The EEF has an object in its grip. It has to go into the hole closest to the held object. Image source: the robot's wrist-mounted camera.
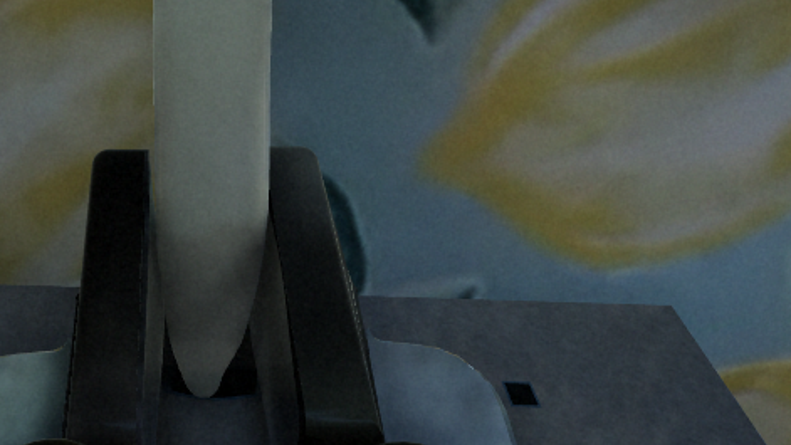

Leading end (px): [202, 388]
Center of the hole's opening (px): [214, 382]
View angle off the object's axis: 37°
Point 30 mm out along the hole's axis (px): [226, 212]
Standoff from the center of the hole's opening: 0.8 mm
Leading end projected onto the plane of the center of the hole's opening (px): [202, 392]
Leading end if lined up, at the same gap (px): [214, 379]

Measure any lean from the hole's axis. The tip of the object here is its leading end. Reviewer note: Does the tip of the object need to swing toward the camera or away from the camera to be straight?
The tip needs to swing 2° away from the camera.

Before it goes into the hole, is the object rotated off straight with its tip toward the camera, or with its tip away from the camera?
It's rotated with its tip toward the camera.

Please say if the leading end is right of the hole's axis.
No

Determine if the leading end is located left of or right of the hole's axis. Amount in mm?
Left, 1.6 mm

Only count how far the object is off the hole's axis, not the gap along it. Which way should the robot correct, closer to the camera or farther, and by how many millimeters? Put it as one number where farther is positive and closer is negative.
+1.6 mm

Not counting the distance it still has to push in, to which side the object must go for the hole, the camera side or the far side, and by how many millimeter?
To the far side, 1.6 mm.
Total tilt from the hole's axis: 2°
